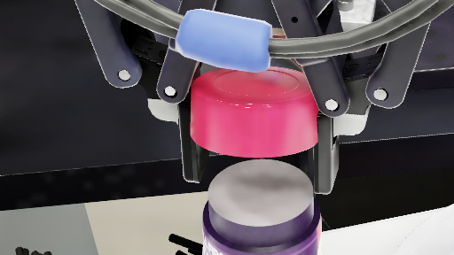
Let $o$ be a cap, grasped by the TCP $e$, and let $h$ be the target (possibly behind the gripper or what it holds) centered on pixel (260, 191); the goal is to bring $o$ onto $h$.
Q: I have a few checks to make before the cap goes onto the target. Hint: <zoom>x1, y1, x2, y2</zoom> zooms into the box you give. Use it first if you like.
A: <zoom>110, 5, 360, 255</zoom>
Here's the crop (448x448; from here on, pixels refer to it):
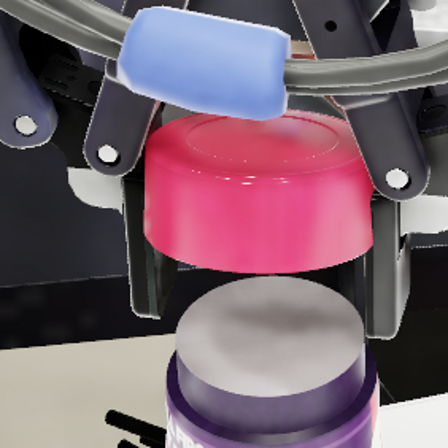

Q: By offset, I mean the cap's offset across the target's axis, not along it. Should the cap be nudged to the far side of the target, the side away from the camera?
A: No

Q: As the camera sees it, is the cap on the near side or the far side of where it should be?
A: the far side

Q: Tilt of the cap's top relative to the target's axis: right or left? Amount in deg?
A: Right, 3.1 degrees

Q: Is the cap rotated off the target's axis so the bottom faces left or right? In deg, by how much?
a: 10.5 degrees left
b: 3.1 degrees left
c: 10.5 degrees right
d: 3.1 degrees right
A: b

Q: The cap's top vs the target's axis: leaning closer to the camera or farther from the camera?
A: Farther

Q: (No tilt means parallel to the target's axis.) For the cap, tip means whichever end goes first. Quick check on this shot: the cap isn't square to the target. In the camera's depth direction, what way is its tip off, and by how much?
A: Toward the camera, 16.5°

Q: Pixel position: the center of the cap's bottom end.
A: x=261, y=231

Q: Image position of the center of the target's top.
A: x=269, y=334

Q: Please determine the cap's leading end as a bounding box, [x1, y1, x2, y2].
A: [144, 192, 378, 274]

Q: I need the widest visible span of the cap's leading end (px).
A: 234 px

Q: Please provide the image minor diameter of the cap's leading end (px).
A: 81 px

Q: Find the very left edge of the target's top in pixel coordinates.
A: x=174, y=338

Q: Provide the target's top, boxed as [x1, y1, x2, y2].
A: [176, 276, 362, 395]

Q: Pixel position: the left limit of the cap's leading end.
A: x=144, y=230

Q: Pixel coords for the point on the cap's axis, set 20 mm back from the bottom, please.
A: x=262, y=143

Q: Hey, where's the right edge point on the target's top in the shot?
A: x=364, y=330

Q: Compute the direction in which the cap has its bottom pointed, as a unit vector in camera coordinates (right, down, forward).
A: [0.00, 0.94, 0.34]

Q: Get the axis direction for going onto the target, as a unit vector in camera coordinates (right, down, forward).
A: [0.05, 0.80, 0.59]

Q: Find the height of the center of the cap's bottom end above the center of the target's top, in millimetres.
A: 27.1 mm

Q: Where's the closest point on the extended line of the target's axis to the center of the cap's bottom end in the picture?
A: x=265, y=236

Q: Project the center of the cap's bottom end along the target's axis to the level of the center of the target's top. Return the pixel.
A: x=265, y=328

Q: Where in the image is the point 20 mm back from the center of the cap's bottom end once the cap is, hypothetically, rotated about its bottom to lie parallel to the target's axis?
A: x=257, y=155
